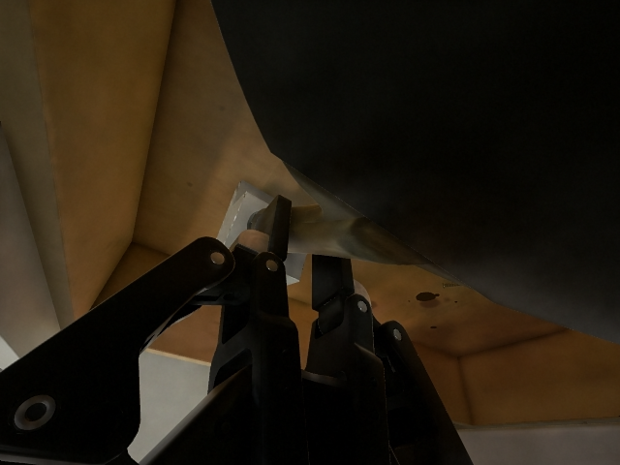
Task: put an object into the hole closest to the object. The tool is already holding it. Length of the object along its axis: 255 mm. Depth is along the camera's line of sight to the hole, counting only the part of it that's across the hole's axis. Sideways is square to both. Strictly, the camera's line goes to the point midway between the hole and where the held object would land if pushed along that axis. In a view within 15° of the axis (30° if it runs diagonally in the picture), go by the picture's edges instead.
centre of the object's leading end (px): (276, 230)
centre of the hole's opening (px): (272, 232)
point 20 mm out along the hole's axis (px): (289, 222)
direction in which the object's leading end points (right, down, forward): [-0.49, -0.01, 0.87]
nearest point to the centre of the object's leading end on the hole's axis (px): (276, 230)
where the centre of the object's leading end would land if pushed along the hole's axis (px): (272, 232)
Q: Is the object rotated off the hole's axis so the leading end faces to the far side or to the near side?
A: far side
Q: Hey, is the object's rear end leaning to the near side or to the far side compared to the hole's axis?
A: near side
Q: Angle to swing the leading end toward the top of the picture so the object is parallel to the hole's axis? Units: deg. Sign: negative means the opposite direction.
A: -12.1
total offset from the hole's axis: 0.1 mm
